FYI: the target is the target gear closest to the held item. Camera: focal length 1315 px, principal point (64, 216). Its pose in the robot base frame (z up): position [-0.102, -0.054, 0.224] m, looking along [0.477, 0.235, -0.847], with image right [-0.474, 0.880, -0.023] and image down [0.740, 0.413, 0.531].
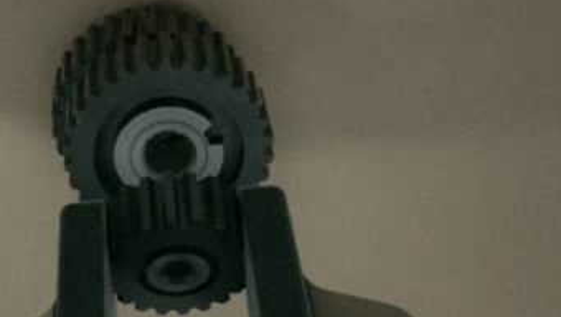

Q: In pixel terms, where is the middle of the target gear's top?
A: (168, 155)
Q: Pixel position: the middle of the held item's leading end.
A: (173, 220)
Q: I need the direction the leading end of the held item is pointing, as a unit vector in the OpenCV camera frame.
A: [-0.02, -0.77, 0.64]
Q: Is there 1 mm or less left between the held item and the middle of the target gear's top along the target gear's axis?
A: no
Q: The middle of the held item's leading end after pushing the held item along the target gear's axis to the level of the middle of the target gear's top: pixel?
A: (169, 174)
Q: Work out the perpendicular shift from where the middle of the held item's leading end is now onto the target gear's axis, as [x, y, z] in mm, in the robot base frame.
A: [-2.8, -1.9, 0.0]
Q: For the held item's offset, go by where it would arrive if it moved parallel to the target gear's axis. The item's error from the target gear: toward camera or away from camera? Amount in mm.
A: Away from camera, 3.4 mm.
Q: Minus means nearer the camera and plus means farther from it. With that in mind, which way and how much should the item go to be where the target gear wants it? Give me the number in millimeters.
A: -3.4 mm
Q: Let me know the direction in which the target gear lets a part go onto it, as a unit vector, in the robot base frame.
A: [0.00, 0.00, -1.00]
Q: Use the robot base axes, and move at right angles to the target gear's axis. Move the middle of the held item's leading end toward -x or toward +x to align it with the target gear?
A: -x
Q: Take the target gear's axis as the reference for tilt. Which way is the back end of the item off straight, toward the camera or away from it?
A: Away from the camera, by 19°.
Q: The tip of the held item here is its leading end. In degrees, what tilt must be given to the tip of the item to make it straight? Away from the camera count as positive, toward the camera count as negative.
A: +19°
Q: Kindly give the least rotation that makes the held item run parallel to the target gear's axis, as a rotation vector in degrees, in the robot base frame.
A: [11, -15, 0]
